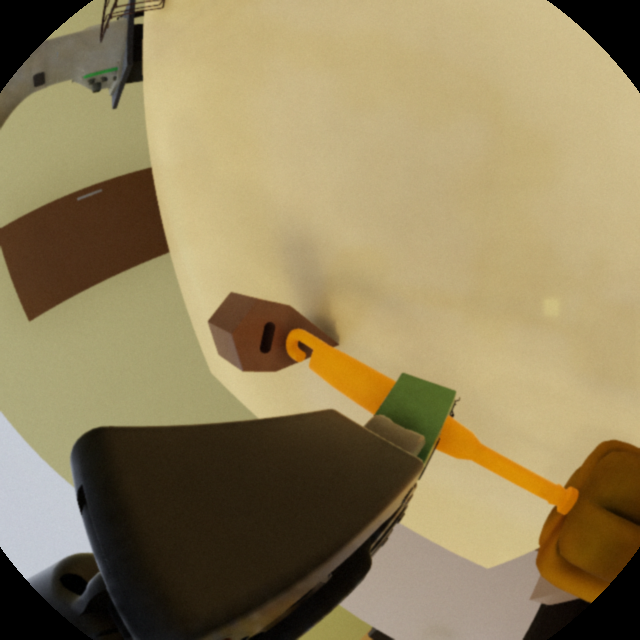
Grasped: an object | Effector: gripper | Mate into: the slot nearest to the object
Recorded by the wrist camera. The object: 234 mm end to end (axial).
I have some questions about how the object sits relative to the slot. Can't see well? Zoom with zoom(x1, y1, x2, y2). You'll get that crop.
zoom(240, 250, 420, 430)
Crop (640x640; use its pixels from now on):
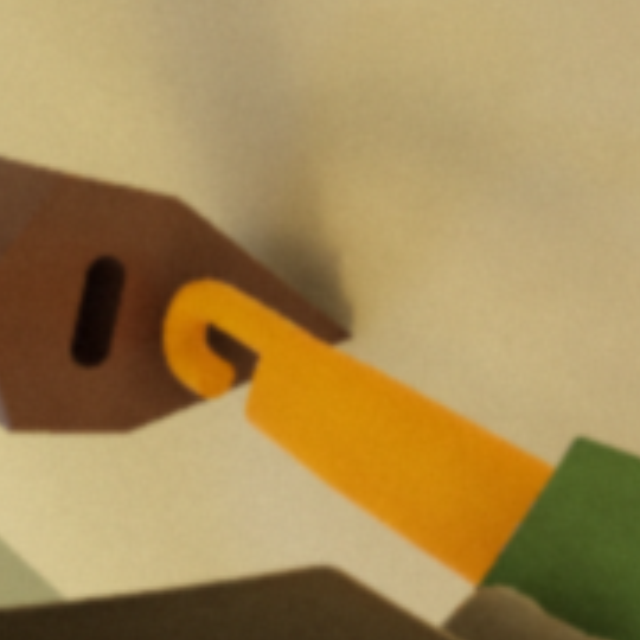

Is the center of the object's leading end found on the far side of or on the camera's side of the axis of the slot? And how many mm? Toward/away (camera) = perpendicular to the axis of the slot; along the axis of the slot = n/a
12.2 mm to the far side

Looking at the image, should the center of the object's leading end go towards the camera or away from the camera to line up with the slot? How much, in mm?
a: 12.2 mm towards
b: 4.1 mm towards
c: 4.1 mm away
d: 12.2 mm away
a

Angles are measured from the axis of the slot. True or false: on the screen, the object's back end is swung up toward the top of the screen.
False

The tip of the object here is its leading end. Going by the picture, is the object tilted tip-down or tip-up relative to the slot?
tip-up

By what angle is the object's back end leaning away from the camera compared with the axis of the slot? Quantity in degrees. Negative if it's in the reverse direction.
-1.0

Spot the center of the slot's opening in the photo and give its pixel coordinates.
(98, 312)

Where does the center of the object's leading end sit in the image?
(175, 312)

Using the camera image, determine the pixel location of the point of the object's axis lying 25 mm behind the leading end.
(275, 377)

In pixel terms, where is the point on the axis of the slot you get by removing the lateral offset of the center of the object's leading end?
(109, 317)

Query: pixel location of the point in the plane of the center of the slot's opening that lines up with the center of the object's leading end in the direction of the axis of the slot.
(163, 308)
